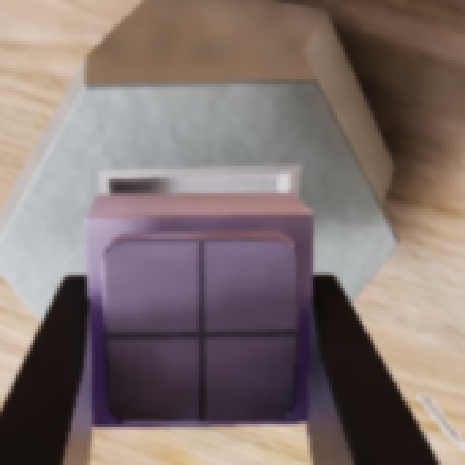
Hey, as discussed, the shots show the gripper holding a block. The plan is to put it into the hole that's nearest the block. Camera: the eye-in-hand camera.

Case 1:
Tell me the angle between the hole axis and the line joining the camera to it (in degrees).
34
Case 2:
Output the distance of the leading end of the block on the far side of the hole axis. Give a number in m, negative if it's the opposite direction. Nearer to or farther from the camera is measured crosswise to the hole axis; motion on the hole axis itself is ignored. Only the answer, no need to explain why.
-0.012
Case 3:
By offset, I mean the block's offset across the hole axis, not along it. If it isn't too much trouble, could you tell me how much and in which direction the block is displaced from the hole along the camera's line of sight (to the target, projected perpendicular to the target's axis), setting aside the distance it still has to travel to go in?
12 mm toward the camera
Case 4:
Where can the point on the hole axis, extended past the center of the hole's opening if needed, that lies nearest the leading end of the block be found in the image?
[215, 343]
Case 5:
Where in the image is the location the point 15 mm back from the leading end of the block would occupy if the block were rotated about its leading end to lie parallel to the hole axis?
[206, 348]
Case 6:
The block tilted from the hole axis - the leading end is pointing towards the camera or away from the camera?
Away
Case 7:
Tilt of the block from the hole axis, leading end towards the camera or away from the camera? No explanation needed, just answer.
Away
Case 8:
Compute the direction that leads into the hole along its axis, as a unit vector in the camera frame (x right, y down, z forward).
[-0.12, -0.52, 0.85]
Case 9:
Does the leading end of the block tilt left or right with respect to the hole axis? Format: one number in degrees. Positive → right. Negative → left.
0
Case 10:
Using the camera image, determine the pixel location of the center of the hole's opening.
[199, 252]
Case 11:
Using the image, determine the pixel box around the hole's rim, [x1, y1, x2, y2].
[108, 173, 290, 324]
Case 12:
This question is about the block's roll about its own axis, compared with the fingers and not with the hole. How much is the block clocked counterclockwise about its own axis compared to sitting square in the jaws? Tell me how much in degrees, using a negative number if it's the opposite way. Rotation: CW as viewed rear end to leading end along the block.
0
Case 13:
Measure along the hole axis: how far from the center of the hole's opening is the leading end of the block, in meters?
0.028 m
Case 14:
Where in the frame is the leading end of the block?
[196, 289]
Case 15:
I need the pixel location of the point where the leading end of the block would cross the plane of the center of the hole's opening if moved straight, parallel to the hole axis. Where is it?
[181, 202]
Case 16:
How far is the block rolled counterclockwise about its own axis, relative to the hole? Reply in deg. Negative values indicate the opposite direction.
0
